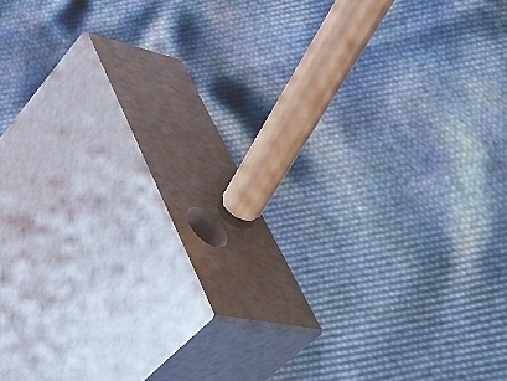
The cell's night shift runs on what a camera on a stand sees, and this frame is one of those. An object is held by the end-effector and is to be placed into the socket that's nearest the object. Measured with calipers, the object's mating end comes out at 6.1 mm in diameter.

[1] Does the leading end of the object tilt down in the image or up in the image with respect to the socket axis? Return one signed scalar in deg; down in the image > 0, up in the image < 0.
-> 13
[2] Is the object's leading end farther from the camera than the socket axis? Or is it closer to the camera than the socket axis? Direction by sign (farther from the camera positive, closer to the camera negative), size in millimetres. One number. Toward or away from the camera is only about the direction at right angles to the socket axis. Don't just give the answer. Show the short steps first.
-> Leading end at (237, 212), socket at (207, 227)
Gap along the axis ≈ 3.2 mm
Pushed straight in, it lands at (223, 226)
Its miss has a component of 12.1 px farther from the camera
Scale that way ≈ 3.62 px/mm
Offset = 12.1 / 3.62 = 3.3 mm
So: 3.3
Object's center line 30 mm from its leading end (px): (348, 28)
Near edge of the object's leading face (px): (230, 218)
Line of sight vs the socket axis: 59°
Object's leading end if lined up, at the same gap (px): (221, 213)
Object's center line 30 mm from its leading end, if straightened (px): (390, 63)
